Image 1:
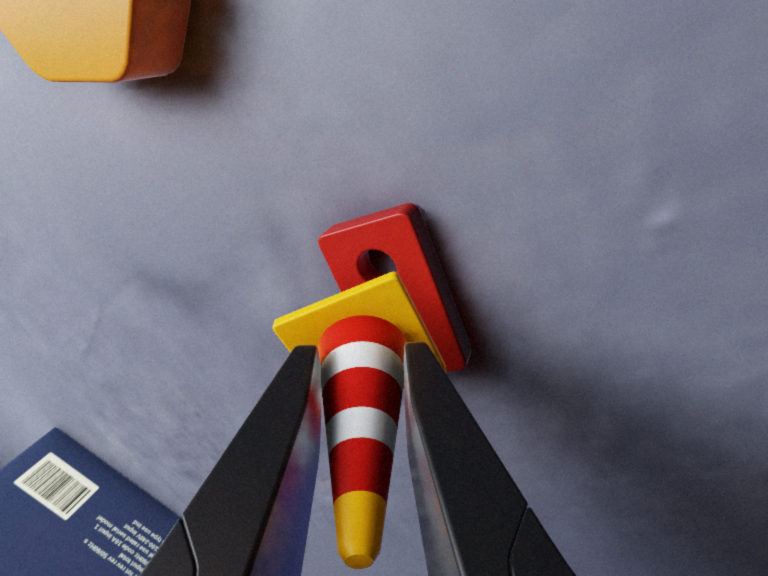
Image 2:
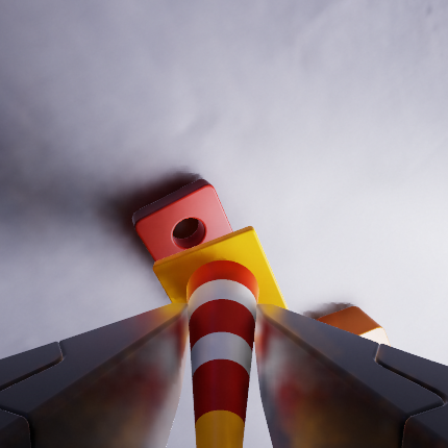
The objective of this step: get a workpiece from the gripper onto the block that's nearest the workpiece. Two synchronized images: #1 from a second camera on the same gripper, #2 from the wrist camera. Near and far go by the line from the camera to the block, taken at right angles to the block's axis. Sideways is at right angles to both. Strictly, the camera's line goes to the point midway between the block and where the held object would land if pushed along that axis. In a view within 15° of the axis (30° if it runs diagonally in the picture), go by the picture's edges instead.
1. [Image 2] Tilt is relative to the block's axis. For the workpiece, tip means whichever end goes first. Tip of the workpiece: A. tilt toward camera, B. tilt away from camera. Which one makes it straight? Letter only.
A
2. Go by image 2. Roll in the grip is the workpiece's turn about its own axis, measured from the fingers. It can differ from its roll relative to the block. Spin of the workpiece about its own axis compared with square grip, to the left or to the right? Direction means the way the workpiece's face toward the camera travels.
Left
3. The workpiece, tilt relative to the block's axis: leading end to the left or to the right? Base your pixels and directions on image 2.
Right
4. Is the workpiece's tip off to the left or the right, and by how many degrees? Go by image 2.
The right, 19°
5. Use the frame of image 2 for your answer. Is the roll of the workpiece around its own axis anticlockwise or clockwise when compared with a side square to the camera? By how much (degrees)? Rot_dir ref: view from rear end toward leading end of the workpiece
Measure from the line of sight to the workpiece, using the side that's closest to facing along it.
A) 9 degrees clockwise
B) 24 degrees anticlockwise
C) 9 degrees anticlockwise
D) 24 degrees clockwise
B
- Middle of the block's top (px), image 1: x=391, y=304
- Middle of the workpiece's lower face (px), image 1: x=363, y=343
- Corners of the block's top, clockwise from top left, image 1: x=312, y=238, x=405, y=210, x=469, y=369, x=381, y=377
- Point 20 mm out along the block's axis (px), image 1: x=358, y=355
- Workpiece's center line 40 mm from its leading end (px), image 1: x=359, y=529
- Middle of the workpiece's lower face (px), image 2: x=222, y=285
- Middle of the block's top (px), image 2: x=202, y=257
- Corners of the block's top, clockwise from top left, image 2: x=130, y=225, x=211, y=181, x=256, y=282, x=193, y=322
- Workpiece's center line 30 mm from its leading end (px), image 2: x=220, y=388
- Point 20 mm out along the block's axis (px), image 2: x=226, y=295
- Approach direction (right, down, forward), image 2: [-0.40, -0.32, 0.86]
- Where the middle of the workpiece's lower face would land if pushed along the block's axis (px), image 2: x=204, y=256
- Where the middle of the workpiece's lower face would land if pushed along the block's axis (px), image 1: x=389, y=304
